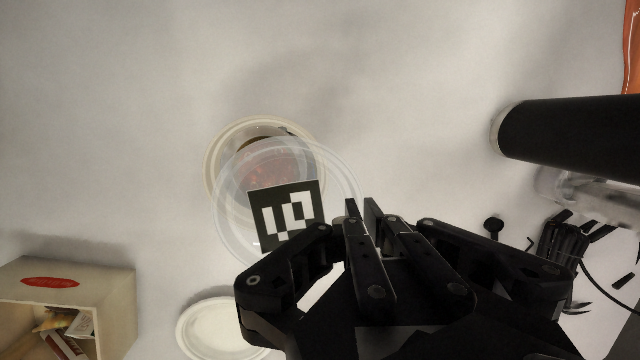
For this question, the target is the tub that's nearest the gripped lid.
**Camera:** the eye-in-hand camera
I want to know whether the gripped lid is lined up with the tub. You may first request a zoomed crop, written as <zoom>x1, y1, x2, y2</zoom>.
<zoom>140, 30, 390, 280</zoom>
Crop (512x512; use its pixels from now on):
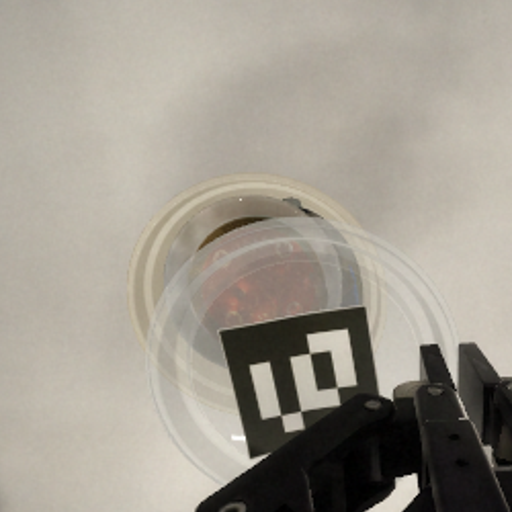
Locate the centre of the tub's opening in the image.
(260, 307)
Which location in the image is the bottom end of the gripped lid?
(307, 370)
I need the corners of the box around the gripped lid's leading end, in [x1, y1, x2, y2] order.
[175, 239, 436, 481]
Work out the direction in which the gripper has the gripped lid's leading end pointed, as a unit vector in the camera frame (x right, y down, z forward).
[-0.03, -0.27, 0.96]
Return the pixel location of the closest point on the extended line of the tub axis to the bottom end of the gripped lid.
(249, 331)
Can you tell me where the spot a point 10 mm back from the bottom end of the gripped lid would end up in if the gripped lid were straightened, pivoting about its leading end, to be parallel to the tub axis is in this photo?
(306, 381)
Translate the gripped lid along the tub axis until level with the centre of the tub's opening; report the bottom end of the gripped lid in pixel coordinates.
(310, 341)
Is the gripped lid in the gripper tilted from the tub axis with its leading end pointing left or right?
Right
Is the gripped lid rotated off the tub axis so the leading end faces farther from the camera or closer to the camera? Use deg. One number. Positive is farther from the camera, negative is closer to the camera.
1
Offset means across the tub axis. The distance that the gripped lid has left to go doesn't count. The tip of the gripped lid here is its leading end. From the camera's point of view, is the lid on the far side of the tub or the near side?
The far side
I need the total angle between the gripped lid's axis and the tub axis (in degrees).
4°
